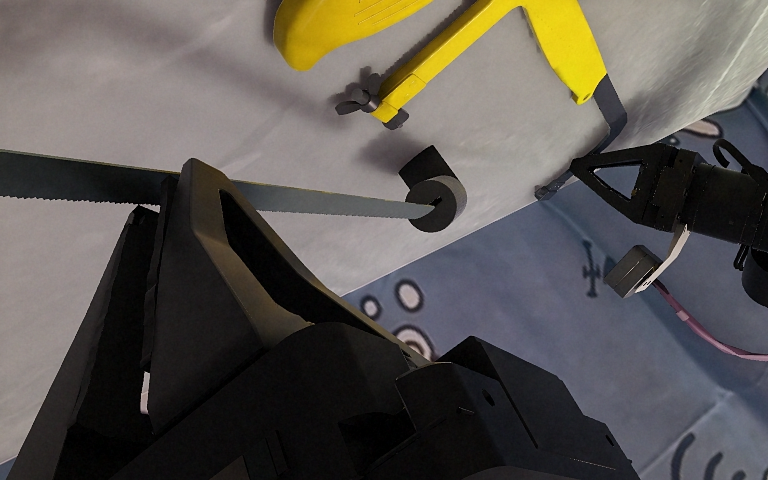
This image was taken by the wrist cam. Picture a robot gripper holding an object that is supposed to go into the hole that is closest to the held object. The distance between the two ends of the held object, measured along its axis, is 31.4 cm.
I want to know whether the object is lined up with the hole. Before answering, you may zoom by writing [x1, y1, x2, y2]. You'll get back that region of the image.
[380, 160, 480, 260]
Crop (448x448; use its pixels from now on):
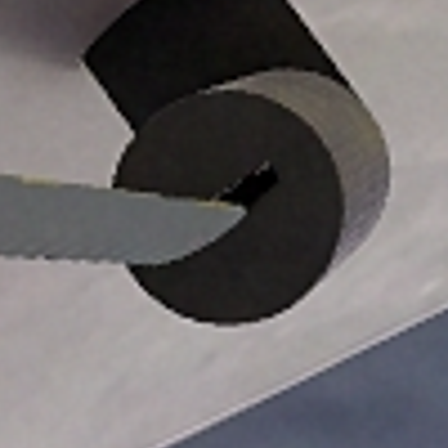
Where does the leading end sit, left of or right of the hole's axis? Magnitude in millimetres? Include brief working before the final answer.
Leading end at (212, 237), hole at (225, 208)
Gap along the axis ≈ 29.0 mm
Pushed straight in, it lands at (249, 214)
Its miss has a component of 23.7 px right
Scale that way ≈ 8.37 px/mm
Offset = 23.7 / 8.37 = 2.8 mm
=> 2.8 mm right
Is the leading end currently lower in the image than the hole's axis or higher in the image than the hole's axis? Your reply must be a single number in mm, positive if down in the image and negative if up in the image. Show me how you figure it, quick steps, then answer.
Leading end at (212, 237), hole at (225, 208)
Gap along the axis ≈ 29.0 mm
Pushed straight in, it lands at (249, 214)
Its miss has a component of 5.2 px down in the image
Scale that way ≈ 8.41 px/mm
Offset = 5.2 / 8.41 = 0.6 mm
=> 0.6
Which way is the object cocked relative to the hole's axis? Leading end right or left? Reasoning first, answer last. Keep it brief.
Leading end at (212, 237)
50 mm back along its center line: (60, 223)
If it were straight, that would be at (134, 287)
The difference has a component of 75.6 px left
At about 10.34 px/mm, that's 75.6 / 10.34 = 7.3 mm
Its tail end leans asin(7.3 / 50) = 8° that way, so its leading end points right
=> Right
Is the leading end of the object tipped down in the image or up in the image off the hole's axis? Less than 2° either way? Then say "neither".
Down
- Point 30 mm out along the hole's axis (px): (185, 232)
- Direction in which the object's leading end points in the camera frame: [0.35, -0.01, 0.94]
